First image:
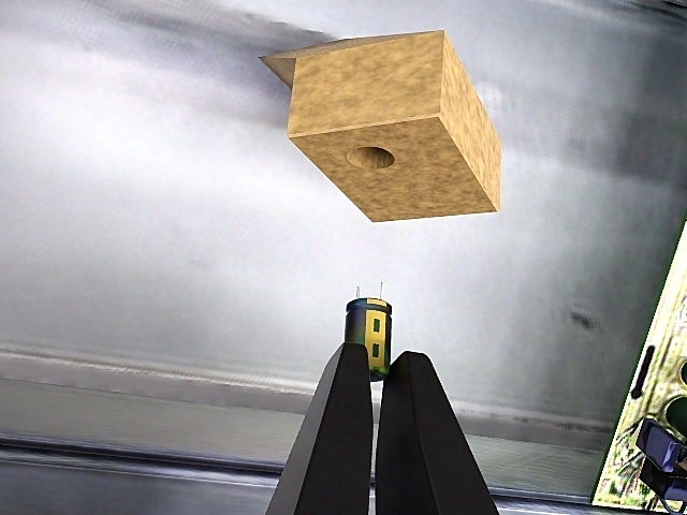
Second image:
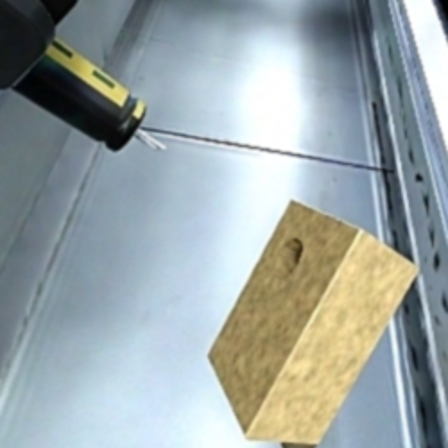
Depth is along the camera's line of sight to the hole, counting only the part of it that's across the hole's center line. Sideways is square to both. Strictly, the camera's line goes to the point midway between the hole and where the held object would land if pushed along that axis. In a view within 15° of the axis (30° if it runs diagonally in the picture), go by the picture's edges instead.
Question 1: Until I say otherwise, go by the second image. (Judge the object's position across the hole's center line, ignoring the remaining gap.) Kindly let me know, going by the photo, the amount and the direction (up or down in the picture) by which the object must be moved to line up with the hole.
Down, 7 mm
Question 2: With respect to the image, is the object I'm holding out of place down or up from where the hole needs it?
up
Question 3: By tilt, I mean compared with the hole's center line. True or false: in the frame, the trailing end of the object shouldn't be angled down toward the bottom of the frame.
False
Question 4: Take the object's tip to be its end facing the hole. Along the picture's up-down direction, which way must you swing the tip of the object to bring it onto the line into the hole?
Upward
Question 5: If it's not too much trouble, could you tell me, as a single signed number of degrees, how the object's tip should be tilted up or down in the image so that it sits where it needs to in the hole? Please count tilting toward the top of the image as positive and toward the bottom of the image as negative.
+4.7°
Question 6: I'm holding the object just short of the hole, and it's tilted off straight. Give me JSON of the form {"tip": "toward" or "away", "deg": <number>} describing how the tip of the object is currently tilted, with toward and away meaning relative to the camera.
{"tip": "away", "deg": 4.3}
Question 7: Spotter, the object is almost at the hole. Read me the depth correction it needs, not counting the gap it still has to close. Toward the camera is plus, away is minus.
-5 mm
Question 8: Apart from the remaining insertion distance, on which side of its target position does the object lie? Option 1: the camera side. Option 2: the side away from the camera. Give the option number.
1
